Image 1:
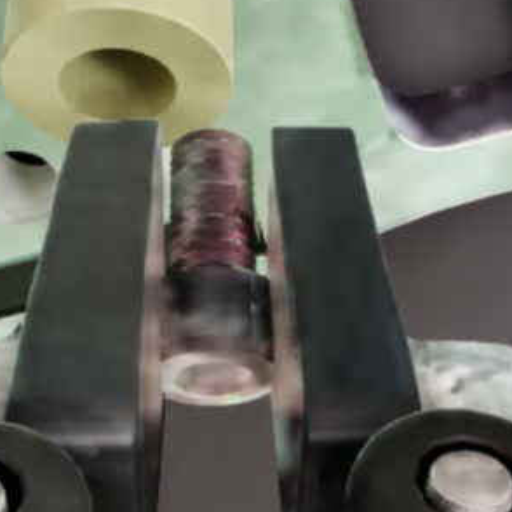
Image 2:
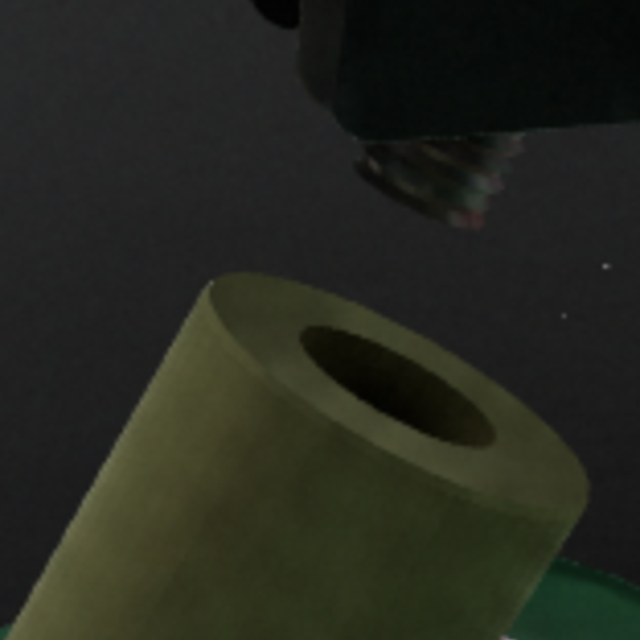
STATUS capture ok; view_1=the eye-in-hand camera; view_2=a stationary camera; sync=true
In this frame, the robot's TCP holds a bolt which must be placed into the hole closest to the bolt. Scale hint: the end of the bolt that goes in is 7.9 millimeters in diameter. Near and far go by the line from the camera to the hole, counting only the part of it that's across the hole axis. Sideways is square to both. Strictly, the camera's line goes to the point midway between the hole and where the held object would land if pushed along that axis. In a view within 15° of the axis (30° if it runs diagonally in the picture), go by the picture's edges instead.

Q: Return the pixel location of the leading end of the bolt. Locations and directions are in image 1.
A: (211, 154)
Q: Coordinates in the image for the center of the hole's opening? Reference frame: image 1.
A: (118, 87)
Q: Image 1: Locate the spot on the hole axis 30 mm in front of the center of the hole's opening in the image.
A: (102, 367)
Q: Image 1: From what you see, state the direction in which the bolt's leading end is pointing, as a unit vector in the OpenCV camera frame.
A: [-0.03, -0.85, 0.53]
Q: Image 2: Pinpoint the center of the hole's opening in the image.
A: (397, 386)
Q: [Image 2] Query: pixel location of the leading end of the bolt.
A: (417, 192)
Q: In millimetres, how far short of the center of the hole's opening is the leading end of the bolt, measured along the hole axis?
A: 8.0 mm
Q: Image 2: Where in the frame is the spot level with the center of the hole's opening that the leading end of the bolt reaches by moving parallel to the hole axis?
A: (348, 311)
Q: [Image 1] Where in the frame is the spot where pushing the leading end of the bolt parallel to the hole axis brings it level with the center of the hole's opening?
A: (211, 88)
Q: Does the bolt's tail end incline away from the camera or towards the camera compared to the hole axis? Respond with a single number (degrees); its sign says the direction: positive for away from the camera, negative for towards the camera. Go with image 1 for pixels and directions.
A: -2
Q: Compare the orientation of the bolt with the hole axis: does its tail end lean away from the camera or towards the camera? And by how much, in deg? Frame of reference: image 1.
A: Towards, 2 deg
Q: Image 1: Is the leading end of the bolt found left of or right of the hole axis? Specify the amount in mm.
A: Right, 9.3 mm
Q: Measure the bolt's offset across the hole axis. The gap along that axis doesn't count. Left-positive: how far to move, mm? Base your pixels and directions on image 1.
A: 9.3 mm
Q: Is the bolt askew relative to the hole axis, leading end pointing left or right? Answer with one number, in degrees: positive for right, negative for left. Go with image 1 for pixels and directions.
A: 0
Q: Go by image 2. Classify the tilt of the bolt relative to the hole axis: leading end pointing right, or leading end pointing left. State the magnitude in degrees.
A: Right, 2 deg
